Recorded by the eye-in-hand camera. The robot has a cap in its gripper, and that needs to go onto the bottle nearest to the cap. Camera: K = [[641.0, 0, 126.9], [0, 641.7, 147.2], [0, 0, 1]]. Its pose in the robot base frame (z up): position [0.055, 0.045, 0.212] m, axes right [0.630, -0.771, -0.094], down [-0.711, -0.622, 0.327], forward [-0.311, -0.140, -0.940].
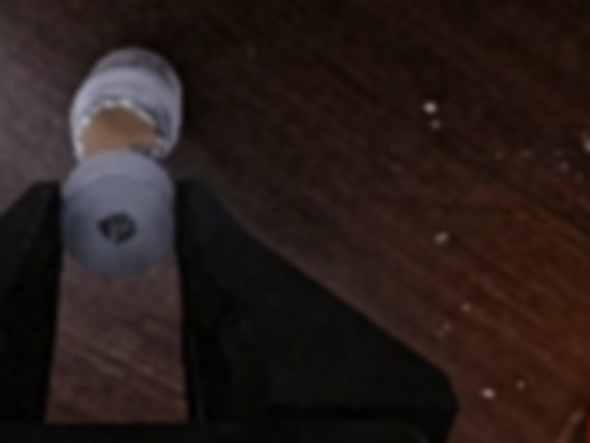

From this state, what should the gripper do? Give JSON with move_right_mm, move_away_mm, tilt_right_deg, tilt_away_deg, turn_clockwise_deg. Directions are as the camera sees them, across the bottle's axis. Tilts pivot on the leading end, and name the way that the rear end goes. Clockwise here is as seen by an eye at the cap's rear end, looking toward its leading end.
{"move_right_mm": -4.0, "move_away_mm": -9.1, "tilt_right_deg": -7, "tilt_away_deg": -3, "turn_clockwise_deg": 0}

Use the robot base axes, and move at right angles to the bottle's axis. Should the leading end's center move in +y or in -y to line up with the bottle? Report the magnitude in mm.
7.4 mm +y

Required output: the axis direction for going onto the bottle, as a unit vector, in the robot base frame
[0.00, 0.00, -1.00]

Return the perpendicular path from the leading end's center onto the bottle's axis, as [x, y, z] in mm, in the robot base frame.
[6.7, 7.4, 0.0]
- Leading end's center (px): (118, 201)
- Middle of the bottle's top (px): (117, 143)
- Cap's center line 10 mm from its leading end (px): (118, 223)
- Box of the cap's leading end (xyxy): [62, 150, 174, 248]
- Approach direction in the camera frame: [0.09, -0.33, 0.94]
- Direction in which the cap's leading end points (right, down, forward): [0.00, -0.40, 0.92]
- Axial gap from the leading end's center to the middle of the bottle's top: 12.0 mm
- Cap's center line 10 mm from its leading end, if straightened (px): (113, 220)
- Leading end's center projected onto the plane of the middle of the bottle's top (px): (123, 181)
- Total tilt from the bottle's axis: 7°
